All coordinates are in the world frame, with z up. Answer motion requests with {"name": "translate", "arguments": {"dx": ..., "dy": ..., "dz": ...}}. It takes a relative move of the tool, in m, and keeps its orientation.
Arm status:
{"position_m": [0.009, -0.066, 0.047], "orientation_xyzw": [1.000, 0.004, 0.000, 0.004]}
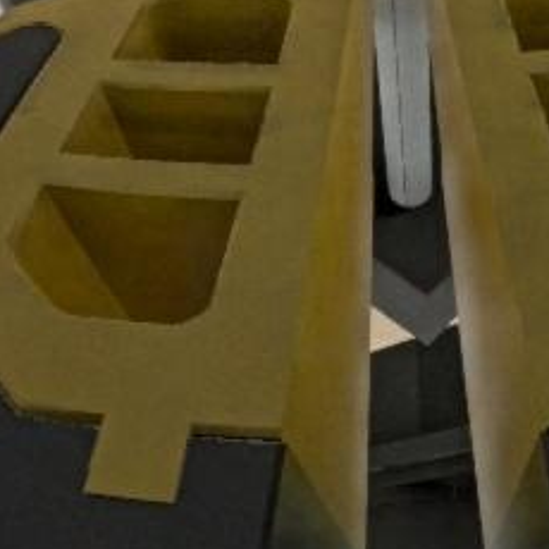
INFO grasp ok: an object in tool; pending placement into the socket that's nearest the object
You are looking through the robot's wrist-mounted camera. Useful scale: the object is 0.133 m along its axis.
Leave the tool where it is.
{"name": "translate", "arguments": {"dx": 0.000, "dy": 0.000, "dz": 0.000}}

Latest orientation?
[1.000, 0.004, 0.000, 0.004]
